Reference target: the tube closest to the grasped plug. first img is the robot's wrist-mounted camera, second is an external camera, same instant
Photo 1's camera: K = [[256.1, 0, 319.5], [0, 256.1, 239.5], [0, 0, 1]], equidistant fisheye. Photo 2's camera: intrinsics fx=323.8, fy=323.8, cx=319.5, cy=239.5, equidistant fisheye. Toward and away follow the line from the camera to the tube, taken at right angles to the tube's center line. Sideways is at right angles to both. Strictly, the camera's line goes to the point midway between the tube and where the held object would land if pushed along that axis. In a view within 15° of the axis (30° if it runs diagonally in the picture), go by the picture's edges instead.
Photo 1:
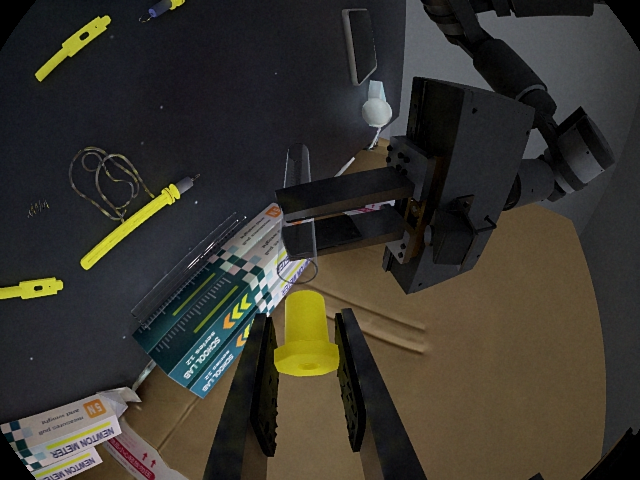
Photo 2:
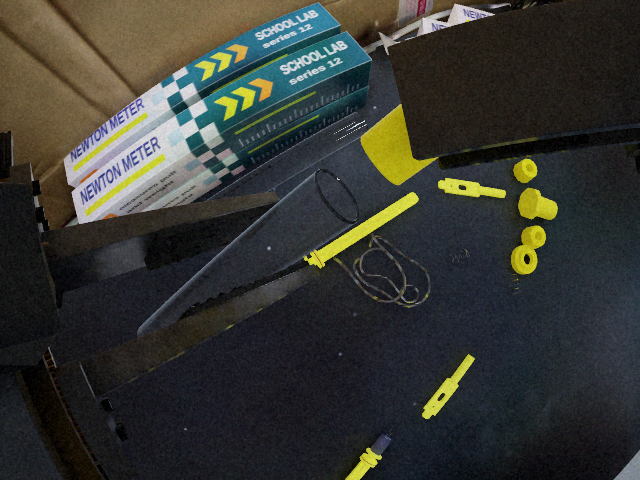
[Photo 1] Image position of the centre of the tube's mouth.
(297, 271)
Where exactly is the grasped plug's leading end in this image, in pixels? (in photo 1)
(304, 301)
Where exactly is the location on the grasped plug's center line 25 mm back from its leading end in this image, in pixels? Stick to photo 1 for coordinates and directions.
(307, 357)
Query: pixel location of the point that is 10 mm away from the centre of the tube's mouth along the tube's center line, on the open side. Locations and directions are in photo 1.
(297, 289)
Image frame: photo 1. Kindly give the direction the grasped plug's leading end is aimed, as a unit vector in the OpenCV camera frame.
[-0.08, -0.68, 0.73]
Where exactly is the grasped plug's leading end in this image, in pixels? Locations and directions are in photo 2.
(380, 160)
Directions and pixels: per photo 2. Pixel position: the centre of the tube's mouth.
(338, 195)
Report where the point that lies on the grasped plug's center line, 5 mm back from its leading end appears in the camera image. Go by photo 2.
(395, 149)
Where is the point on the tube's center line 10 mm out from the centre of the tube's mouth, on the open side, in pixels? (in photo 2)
(365, 175)
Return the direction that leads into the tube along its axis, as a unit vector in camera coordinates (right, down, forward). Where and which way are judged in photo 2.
[-0.72, 0.48, 0.50]
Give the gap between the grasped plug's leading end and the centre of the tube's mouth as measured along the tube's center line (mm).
16 mm
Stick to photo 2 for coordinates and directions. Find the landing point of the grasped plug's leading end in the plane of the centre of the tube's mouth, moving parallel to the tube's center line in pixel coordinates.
(333, 194)
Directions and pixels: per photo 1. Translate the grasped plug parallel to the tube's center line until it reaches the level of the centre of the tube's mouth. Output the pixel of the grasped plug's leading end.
(303, 271)
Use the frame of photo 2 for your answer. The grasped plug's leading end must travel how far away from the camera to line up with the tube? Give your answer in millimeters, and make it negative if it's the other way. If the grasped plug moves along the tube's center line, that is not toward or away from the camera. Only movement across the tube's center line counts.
3
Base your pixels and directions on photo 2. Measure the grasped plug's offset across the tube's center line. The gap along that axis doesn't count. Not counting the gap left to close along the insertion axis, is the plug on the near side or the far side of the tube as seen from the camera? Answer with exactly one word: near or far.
near
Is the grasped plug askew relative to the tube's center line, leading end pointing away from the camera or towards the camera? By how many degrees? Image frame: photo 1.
Towards, 1.4°
